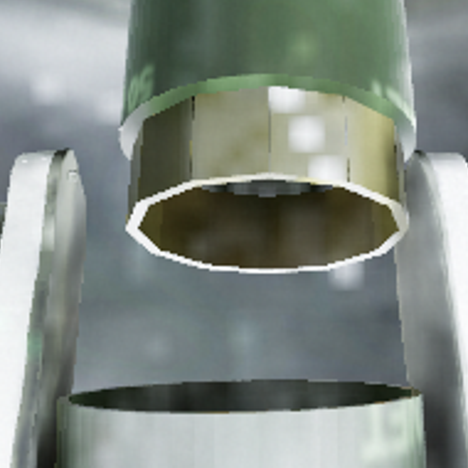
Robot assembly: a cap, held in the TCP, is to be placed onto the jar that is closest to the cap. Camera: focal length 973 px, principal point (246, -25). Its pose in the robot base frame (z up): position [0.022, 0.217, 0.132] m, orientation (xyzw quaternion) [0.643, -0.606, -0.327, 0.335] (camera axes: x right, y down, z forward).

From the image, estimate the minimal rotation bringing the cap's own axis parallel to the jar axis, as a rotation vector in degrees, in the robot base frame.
[-3, 15, 0]
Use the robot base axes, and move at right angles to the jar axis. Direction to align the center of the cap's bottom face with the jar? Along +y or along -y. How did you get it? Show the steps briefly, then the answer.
Move right ≈ 3.2 mm, along [0.06, -1.00, 0.00]
Move farther from the camera ≈ 6.2 mm, along [-1.00, -0.06, 0.00]
y: 3.2 × -1.0 + 6.2 × -0.06 = -3.6 mm
Final answer: -y
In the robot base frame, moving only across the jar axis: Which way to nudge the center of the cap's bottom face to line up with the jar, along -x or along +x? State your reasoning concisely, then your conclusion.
Move right ≈ 3.2 mm, along [0.06, -1.00, 0.00]
Move farther from the camera ≈ 6.2 mm, along [-1.00, -0.06, 0.00]
x: 3.2 × 0.06 + 6.2 × -1.0 = -6.0 mm
Final answer: -x
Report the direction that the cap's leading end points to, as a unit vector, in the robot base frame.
[0.27, 0.05, -0.96]
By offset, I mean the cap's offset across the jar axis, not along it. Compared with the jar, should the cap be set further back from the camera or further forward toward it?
Further back
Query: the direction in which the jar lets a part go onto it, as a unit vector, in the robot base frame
[0.00, 0.00, -1.00]
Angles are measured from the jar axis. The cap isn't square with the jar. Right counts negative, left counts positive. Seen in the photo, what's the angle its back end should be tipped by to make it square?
2°
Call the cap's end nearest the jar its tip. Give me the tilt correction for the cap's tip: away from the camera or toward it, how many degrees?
Away from the camera, 16°
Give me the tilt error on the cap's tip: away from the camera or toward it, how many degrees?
Toward the camera, 16°
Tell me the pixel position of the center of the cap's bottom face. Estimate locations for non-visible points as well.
(240, 393)
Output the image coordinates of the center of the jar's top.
(268, 230)
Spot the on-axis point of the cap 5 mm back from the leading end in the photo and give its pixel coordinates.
(240, 443)
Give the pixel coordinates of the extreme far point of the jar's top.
(266, 274)
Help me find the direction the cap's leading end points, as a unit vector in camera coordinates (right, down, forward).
[-0.02, -0.95, 0.32]
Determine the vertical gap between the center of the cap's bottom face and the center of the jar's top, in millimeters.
20.7
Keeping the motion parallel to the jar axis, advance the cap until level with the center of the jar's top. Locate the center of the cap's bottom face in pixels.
(243, 212)
